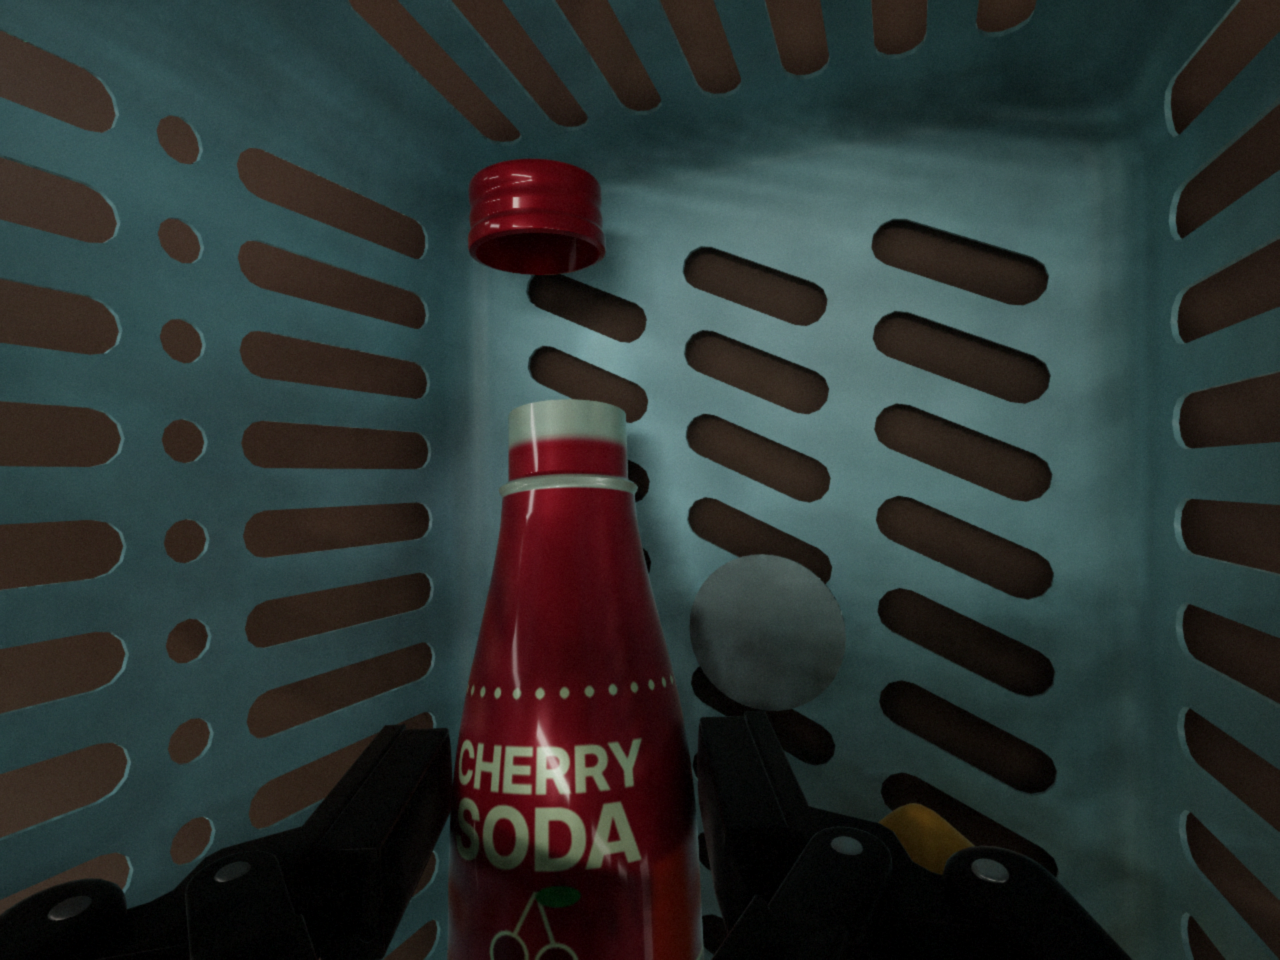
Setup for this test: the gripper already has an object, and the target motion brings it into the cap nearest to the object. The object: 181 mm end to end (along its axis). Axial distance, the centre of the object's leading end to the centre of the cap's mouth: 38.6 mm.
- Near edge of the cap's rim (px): x=536, y=232
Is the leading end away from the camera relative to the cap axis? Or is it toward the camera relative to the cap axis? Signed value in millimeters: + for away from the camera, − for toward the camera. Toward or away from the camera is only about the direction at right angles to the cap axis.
+4
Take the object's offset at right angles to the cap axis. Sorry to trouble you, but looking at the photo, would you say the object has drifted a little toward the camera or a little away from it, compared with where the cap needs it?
away
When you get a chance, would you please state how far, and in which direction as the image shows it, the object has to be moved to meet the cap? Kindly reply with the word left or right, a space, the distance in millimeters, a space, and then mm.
left 5 mm
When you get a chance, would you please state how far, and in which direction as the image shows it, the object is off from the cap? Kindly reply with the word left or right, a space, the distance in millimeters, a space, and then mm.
right 5 mm
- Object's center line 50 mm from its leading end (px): x=571, y=624
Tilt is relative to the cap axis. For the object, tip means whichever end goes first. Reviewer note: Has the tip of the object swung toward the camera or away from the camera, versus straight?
The tip has swung 10° away from the camera.
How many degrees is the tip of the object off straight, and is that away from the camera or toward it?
10°, away from the camera
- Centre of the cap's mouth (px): x=538, y=255
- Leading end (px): x=567, y=416
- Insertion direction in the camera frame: [-0.04, -1.00, 0.01]
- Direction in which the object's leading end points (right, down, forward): [-0.04, -0.98, 0.18]
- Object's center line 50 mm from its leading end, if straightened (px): x=575, y=620
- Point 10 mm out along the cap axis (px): x=540, y=296
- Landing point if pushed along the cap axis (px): x=561, y=260
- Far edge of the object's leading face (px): x=567, y=431
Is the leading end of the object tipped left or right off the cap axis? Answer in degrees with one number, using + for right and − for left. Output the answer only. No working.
+1
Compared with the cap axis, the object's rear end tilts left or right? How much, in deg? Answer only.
Left, 1°
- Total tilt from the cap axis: 10°
